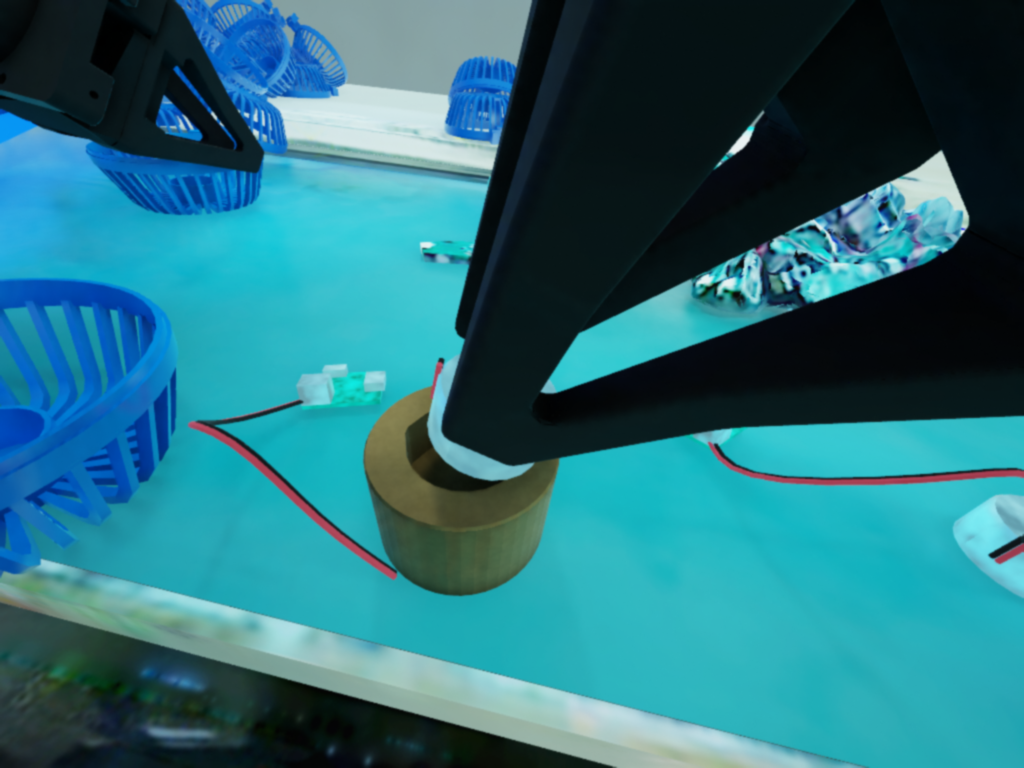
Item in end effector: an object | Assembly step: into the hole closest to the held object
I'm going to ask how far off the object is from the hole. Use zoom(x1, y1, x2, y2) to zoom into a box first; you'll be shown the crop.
zoom(380, 370, 630, 620)
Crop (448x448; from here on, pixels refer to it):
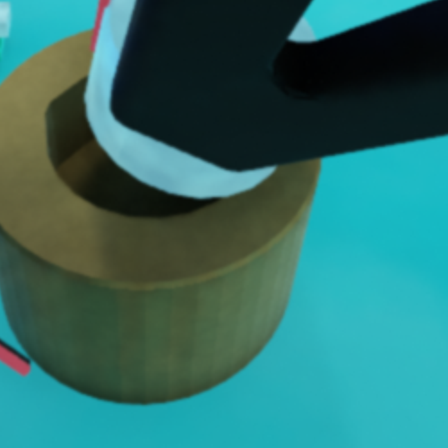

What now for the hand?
Swing the object's top 12° to the left and 5° further from the camera, pivoting on its leading end. Move the object 4 mm to the left. Then guide it straight in.
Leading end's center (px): (190, 105)
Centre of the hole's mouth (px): (151, 127)
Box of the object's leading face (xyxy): [84, 30, 289, 198]
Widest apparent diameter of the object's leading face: 211 px
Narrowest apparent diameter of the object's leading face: 160 px
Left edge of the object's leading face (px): (85, 89)
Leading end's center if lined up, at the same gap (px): (151, 107)
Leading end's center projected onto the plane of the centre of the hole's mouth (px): (189, 126)
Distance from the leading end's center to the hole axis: 4 mm
